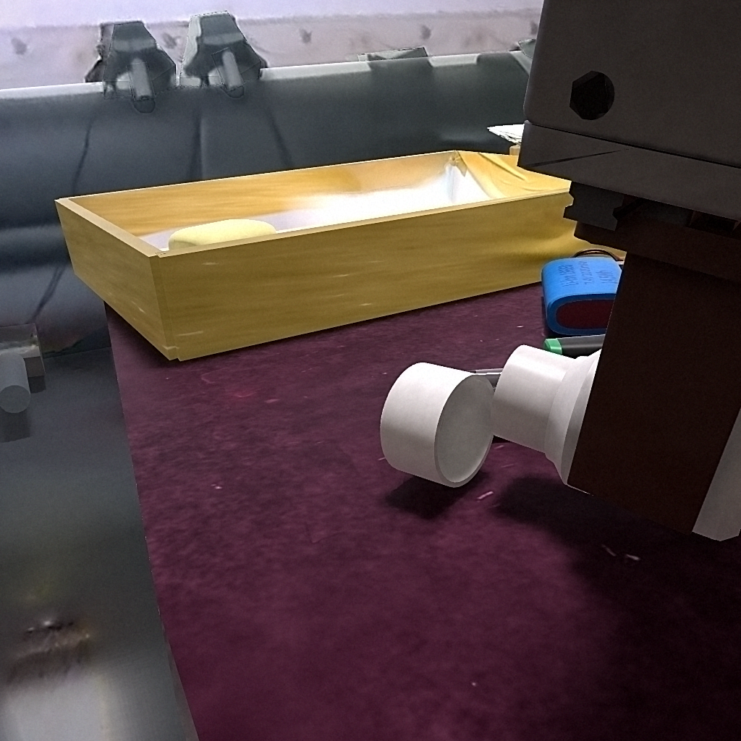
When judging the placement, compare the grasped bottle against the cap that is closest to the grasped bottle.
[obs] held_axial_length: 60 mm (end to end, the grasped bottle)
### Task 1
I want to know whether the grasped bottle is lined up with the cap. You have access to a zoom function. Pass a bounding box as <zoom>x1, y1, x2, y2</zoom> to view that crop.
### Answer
<zoom>291, 120, 741, 570</zoom>
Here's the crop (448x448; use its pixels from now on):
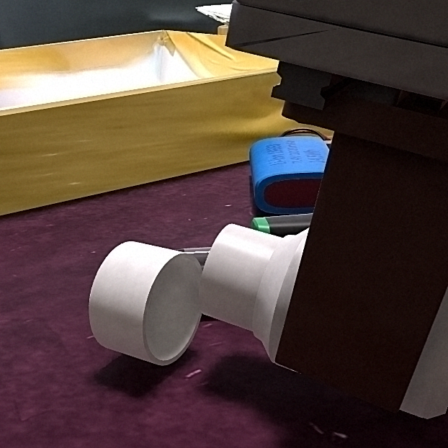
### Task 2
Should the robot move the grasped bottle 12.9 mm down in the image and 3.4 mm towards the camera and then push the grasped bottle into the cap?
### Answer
No. Swing the grasped bottle's back end 4 degrees up in the image and 9 degrees towards the camera, pivoting on its leading end. Then make that move, and push it straight in.
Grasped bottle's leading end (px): [219, 269]
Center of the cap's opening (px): [175, 309]
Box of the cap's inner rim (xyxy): [145, 258, 202, 360]
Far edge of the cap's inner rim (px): [199, 314]
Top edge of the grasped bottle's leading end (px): [234, 224]
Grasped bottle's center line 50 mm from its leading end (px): [421, 333]
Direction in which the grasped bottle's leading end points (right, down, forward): [-0.83, -0.28, 0.48]
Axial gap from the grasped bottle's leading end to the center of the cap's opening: 7.9 mm
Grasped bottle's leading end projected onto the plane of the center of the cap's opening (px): [193, 263]
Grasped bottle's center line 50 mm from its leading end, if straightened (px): [420, 314]
